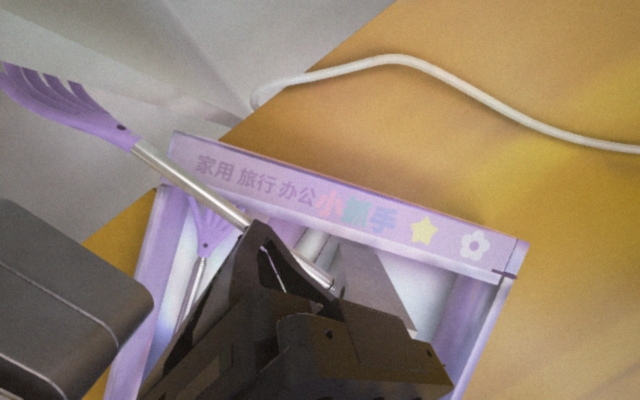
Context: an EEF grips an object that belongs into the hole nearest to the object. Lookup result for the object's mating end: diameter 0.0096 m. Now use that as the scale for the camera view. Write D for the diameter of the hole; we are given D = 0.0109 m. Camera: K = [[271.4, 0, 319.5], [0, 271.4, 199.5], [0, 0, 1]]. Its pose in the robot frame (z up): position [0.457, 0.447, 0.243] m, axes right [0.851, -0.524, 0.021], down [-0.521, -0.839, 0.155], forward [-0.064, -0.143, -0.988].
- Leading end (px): [335, 288]
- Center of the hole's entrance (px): [342, 294]
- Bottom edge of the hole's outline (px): [339, 302]
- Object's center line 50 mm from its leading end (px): [273, 244]
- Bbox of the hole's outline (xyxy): [338, 285, 345, 302]
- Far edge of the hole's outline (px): [340, 293]
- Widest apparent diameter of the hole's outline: 18 px
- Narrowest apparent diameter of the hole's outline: 4 px
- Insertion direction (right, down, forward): [0.94, 0.33, 0.07]
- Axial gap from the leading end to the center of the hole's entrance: 0.005 m
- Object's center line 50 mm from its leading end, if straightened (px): [261, 264]
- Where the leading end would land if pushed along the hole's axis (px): [342, 290]

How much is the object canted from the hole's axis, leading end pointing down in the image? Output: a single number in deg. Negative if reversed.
15

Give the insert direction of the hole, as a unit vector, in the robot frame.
[0.63, -0.78, 0.00]

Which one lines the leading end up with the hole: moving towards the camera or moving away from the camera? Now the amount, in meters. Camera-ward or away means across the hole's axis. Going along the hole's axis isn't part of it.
Hard to tell from this view: somewhere between 0.003 m towards and 0.008 m away. A closer look or another angle would help.

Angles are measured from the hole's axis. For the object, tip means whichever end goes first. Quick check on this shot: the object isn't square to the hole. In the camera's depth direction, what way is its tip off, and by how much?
Away from the camera, 15°

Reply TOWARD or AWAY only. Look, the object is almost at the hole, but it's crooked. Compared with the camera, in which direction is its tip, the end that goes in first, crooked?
AWAY

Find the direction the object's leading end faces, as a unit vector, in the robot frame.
[0.32, -0.94, -0.12]
